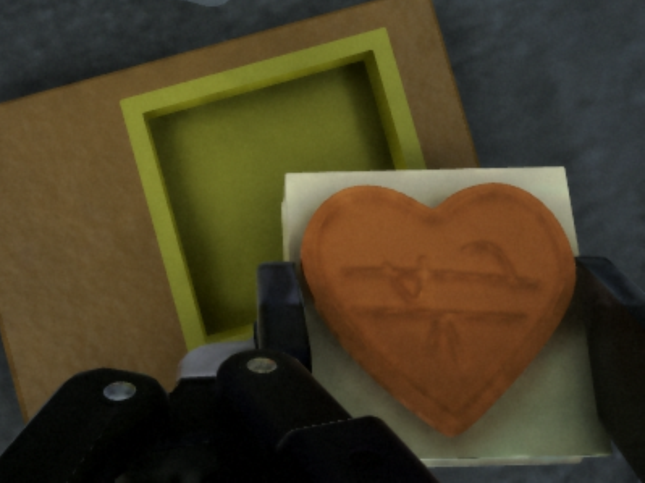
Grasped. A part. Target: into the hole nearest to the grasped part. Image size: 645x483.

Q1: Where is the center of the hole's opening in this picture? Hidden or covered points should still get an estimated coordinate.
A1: (289, 195)

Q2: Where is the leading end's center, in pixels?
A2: (421, 327)

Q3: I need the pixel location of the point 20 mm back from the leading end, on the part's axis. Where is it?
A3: (442, 301)

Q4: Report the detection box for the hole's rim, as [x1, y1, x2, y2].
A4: [142, 49, 438, 344]

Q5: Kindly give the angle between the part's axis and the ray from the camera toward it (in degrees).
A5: 16°

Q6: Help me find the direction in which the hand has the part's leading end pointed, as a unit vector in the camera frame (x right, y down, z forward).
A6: [0.01, 0.37, 0.93]

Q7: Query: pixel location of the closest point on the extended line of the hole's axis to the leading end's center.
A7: (297, 192)

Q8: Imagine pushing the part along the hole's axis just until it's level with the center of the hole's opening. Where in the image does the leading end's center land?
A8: (399, 315)

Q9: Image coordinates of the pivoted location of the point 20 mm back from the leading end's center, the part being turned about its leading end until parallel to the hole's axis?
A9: (445, 341)

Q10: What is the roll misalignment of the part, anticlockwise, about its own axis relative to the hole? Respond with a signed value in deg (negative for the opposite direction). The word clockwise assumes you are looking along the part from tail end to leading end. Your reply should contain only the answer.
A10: -14

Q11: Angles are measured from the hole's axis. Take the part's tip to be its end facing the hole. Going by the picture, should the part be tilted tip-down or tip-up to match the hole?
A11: tip-up

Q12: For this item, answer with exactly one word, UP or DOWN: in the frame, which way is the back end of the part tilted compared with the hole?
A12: UP

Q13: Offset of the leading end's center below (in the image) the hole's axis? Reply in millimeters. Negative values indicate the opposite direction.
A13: 25.6
